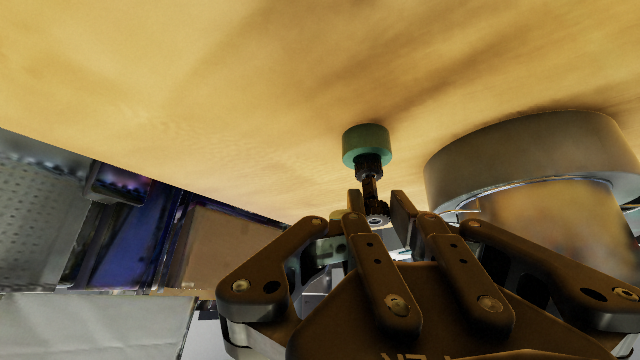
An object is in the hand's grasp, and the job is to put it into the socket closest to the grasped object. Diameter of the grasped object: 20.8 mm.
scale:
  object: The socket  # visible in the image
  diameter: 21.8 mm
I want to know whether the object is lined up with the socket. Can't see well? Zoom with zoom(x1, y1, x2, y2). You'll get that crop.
zoom(290, 110, 420, 240)
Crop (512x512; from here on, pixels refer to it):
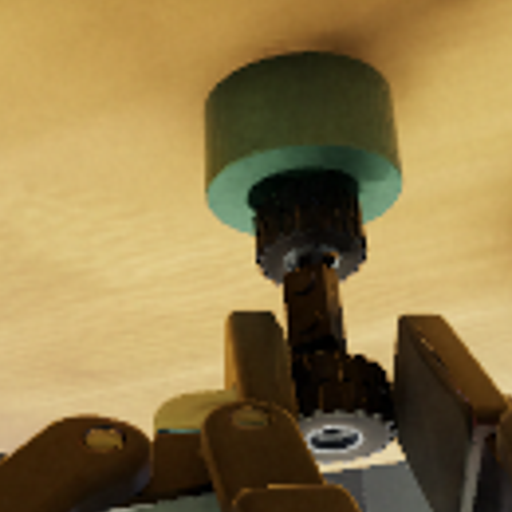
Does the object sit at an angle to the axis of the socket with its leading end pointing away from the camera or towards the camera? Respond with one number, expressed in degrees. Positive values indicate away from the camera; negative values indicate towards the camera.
11
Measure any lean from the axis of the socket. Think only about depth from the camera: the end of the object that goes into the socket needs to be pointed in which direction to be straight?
Toward the camera
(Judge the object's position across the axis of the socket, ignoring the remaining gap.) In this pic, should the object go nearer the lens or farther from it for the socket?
Nearer
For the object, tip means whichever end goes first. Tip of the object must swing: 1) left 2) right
2
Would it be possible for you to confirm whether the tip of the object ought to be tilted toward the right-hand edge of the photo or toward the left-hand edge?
It ought to be tilted toward the right-hand edge.
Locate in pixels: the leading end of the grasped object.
[306, 214]
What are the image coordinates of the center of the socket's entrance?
[303, 196]
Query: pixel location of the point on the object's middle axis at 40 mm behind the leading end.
[328, 394]
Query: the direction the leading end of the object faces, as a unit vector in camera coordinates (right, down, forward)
[0.02, -0.81, 0.59]
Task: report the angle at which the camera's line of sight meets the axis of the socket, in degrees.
61 degrees
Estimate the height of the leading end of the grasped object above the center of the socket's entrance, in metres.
0.002 m
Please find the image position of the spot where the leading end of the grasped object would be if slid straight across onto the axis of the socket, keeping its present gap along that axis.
[303, 207]
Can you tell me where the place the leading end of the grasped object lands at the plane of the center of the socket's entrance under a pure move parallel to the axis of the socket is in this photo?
[305, 203]
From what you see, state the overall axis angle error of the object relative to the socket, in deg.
11 degrees
